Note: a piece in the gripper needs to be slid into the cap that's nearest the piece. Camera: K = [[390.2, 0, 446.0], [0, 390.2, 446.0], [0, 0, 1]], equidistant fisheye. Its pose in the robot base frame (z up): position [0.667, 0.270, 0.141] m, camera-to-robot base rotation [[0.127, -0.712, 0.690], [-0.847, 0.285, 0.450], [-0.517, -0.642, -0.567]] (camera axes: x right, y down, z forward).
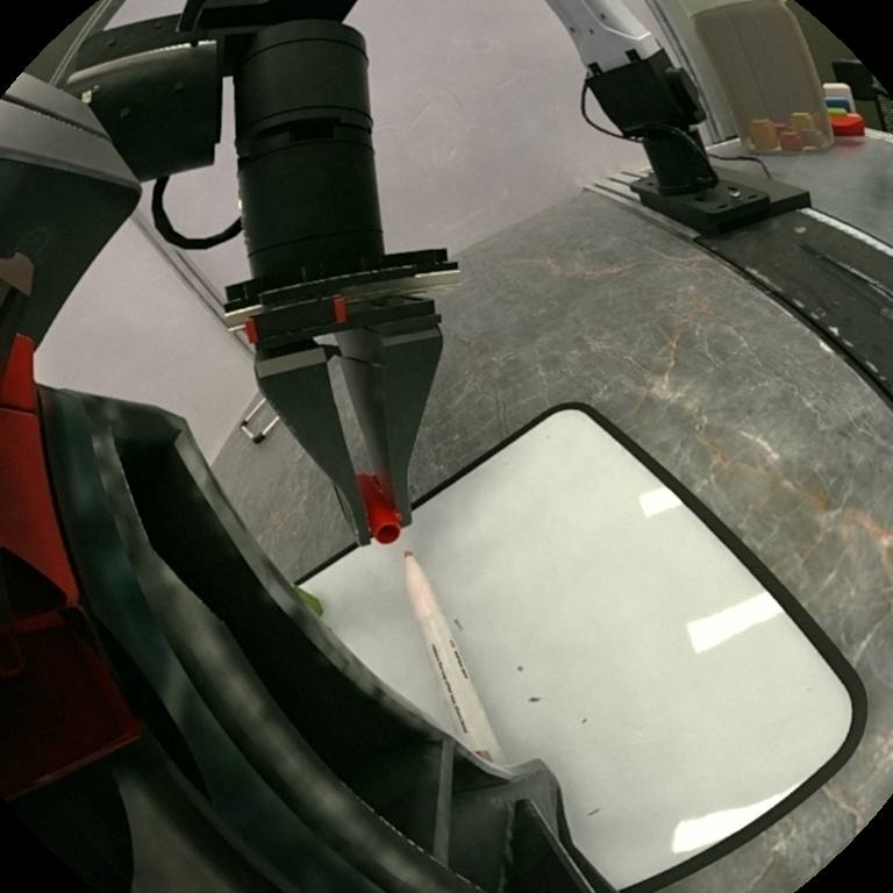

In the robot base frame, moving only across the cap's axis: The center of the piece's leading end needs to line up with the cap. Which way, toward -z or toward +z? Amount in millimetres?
+z, 7.9 mm
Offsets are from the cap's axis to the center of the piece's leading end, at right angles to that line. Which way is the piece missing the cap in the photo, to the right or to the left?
It's missing it to the right.
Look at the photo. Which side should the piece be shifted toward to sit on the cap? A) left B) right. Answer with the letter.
A
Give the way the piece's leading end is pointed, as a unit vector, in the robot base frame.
[0.88, 0.46, 0.07]
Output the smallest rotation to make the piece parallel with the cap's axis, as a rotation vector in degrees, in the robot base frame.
[-2, 2, 9]
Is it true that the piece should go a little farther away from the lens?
No
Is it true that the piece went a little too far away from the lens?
Yes
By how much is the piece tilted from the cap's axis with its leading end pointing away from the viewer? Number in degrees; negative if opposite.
-5.6
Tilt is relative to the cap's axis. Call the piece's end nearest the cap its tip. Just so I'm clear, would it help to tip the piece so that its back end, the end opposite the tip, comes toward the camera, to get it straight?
Yes
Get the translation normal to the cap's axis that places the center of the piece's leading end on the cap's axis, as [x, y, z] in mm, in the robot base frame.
[-0.6, 0.6, 7.9]
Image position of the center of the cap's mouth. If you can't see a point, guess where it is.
(388, 534)
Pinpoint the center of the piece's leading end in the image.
(406, 551)
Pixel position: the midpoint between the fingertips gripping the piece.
(496, 771)
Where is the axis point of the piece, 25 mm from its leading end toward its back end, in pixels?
(424, 604)
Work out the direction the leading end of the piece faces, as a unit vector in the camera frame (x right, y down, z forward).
[-0.31, -0.54, 0.78]
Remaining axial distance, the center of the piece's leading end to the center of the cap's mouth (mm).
5.3 mm
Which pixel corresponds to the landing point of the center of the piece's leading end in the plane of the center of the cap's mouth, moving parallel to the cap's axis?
(402, 542)
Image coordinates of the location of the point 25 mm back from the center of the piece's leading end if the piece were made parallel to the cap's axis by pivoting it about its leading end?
(432, 596)
